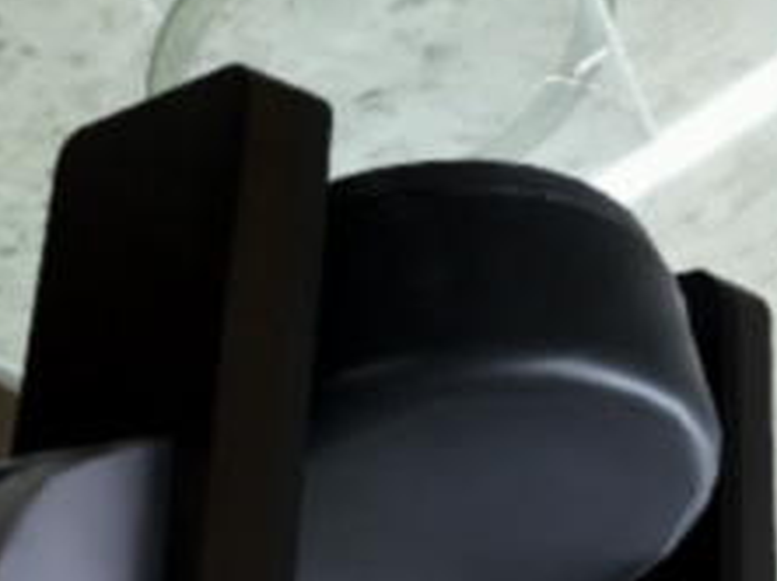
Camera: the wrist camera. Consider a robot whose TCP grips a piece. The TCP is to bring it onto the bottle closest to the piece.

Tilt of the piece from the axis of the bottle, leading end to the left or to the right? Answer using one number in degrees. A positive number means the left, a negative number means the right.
-5.6

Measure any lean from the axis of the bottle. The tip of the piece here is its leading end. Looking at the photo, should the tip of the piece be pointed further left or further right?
It should be pointed further left.

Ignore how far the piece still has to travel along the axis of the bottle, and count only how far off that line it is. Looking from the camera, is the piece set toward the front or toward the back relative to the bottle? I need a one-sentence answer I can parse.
It is set toward the back.

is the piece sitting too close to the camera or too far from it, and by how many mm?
too far from the camera, 2.8 mm

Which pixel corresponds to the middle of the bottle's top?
[470, 233]

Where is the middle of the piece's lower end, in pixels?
[398, 335]

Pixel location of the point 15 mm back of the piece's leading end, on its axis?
[445, 519]

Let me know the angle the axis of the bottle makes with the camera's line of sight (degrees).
53.4 deg

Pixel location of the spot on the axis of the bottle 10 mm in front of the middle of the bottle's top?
[517, 341]

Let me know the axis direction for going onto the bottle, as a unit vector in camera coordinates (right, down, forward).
[-0.25, -0.63, 0.73]

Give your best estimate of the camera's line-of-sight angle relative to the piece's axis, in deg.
56.3 deg

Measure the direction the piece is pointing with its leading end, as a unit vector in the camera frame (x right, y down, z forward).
[-0.16, -0.67, 0.72]

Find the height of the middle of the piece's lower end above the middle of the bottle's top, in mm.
3.9 mm

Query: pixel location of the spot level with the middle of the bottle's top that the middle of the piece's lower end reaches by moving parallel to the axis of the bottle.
[383, 293]
